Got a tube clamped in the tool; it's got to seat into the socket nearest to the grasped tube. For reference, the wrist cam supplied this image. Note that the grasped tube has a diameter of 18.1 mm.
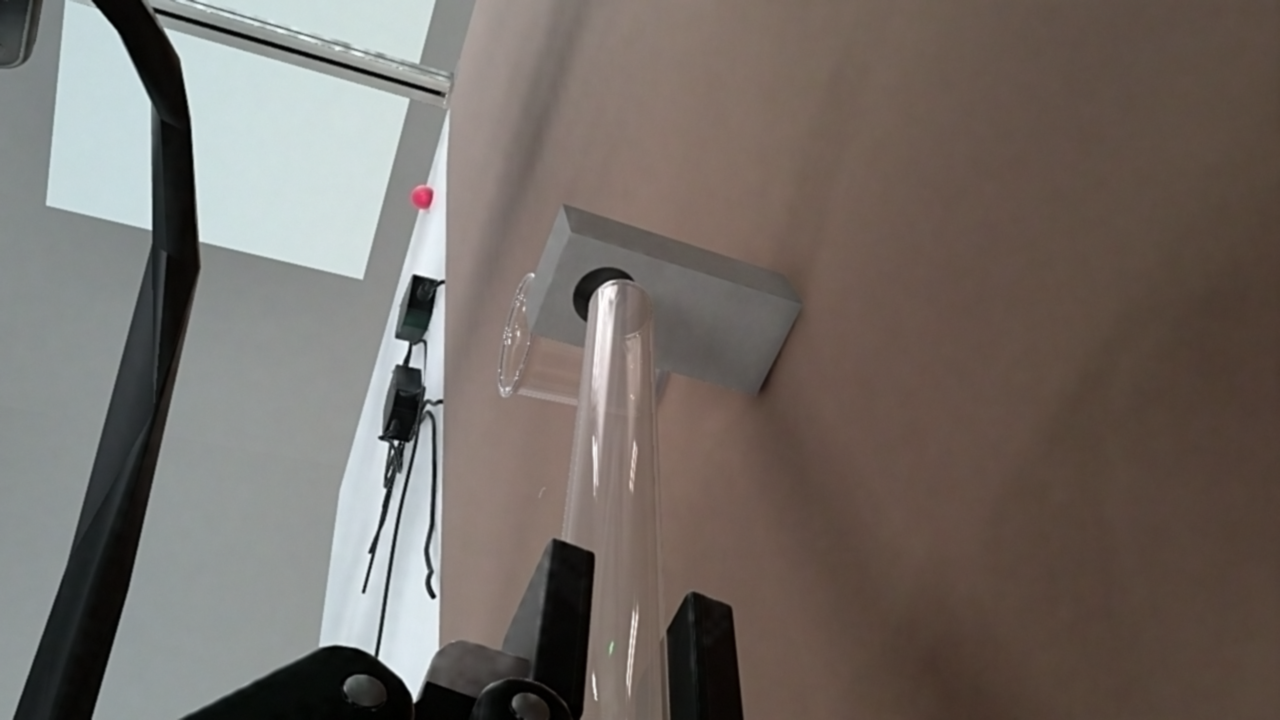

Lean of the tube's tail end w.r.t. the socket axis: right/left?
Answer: Left
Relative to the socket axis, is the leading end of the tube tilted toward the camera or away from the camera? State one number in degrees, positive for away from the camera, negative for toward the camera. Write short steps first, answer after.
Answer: Leading end at [621, 309]
50 mm back along its center line: [618, 381]
If it were straight, that would be at [652, 402]
The difference has a component of 28.5 px toward the camera
At about 3.51 px/mm, that's 28.5 / 3.51 = 8.1 mm
Its tail end leans asin(8.1 / 50) = 9° that way, so its leading end points away from the camera
Final answer: 9
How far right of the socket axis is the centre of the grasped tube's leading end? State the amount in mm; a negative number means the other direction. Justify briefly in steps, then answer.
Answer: Leading end at [621, 309], socket at [605, 297]
Gap along the axis ≈ 8.8 mm
Pushed straight in, it lands at [616, 295]
Its miss has a component of 10.5 px right
Scale that way ≈ 3.48 px/mm
Offset = 10.5 / 3.48 = 3.0 mm
Final answer: 3.0
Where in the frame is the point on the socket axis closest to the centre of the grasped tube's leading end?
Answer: [610, 311]
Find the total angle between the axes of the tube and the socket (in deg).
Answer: 12°
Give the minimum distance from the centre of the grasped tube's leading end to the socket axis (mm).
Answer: 3.1 mm
